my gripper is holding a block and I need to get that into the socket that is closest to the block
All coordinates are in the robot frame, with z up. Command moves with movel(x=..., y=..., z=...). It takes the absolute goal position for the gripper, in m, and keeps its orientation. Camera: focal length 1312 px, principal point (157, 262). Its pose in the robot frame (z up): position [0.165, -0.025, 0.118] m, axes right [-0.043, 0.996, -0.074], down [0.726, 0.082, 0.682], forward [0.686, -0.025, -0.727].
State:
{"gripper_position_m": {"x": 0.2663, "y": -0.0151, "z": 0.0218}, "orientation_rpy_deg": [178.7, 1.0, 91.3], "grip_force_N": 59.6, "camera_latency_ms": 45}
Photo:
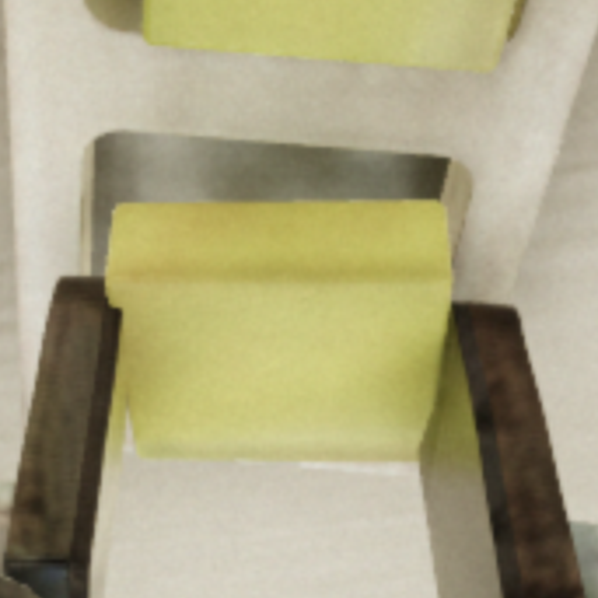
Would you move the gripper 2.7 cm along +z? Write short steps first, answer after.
Now at {"x": 0.2663, "y": -0.0151, "z": 0.0218}
Move by {"x": 0.0000, "y": 0.0000, "z": 0.0270}
x: 0.2663 + 0.0000 = 0.2663
y: -0.0151 + 0.0000 = -0.0151
z: 0.0218 + 0.0270 = 0.0488
Answer: movel(x=0.2663, y=-0.0151, z=0.0488)
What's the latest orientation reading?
[178.7, 1.0, 91.3]
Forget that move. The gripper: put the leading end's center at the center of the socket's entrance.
movel(x=0.2669, y=-0.0171, z=0.0194)
